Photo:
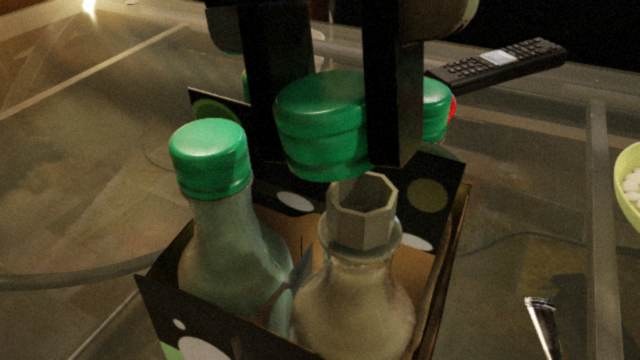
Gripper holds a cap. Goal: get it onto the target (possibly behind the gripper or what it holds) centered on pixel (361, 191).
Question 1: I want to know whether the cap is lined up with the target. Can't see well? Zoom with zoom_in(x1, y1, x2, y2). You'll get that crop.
zoom_in(240, 70, 530, 360)
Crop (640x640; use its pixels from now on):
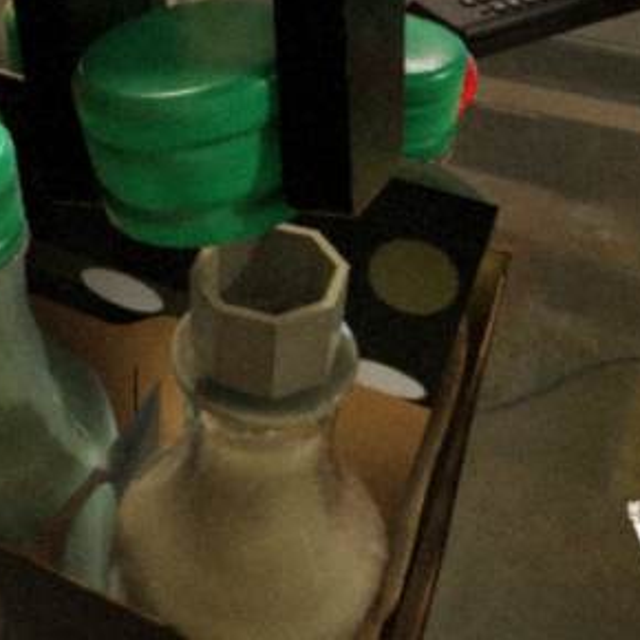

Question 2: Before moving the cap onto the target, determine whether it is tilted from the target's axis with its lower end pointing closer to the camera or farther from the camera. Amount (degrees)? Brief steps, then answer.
Lower end at [215, 183]
10 mm back along its center line: [197, 105]
If it were straight, that would be at [216, 106]
The difference has a component of 3.1 px farther from the camera
At about 4.99 px/mm, that's 3.1 / 4.99 = 0.6 mm
Its top leans asin(0.6 / 10) = 3° that way, so its lower end points closer to the camera
=> Closer, 3 degrees

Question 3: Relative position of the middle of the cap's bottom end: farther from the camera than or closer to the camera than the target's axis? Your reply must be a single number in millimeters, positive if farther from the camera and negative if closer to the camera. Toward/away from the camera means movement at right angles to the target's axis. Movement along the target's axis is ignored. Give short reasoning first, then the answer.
Lower end at [215, 183], target at [268, 267]
Gap along the axis ≈ 17.2 mm
Pushed straight on, it lands at [213, 295]
Its miss has a component of 29.7 px closer to the camera
Scale that way ≈ 5.31 px/mm
Offset = 29.7 / 5.31 = 5.6 mm
=> -5.6

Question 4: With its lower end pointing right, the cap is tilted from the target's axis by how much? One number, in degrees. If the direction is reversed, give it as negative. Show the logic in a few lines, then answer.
Lower end at [215, 183]
10 mm back along its center line: [197, 105]
If it were straight, that would be at [216, 106]
The difference has a component of 19.0 px left
At about 9.42 px/mm, that's 19.0 / 9.42 = 2.0 mm
Its top leans asin(2.0 / 10) = 12° that way, so its lower end points right
=> 12

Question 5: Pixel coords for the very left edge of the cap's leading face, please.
[107, 198]

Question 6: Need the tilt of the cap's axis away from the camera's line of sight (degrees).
59 degrees

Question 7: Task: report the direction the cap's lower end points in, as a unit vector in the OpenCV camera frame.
[0.21, 0.80, 0.56]

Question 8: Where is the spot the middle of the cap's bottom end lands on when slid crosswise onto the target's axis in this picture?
[275, 157]
